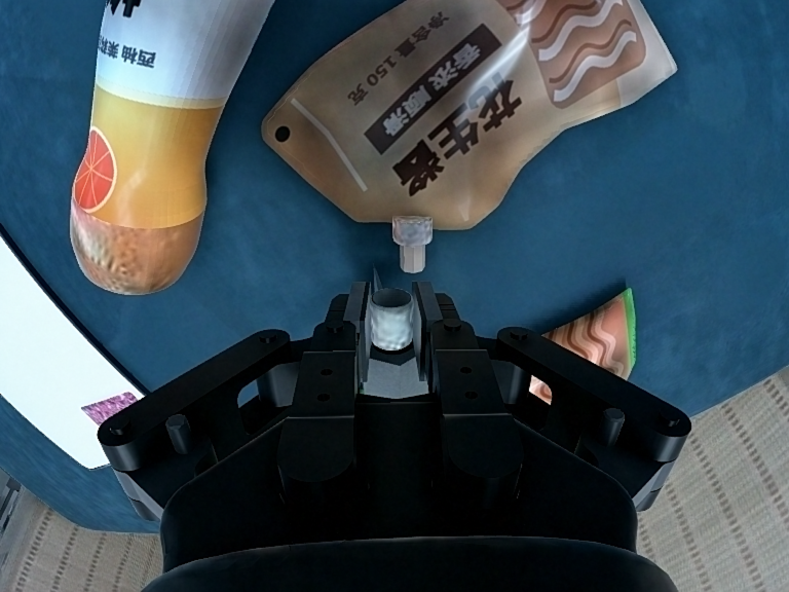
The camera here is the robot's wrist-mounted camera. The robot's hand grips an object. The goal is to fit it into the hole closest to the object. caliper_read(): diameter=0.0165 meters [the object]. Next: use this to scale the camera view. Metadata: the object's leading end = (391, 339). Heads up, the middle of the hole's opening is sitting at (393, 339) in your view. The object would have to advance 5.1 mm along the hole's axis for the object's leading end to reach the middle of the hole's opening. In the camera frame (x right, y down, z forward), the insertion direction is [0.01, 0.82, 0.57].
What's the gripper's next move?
Tilt the object's back end 3° closer to the camera, pivoting on its leading end. Move the object 5.9 mm farther from the camera. Then guide it straight in.
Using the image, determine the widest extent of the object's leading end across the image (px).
42
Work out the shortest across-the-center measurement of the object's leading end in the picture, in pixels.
26
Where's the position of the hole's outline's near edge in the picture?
(393, 354)
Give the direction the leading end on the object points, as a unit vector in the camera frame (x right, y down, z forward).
[0.00, 0.85, 0.52]
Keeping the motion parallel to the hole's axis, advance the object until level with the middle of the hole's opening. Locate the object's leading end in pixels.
(391, 348)
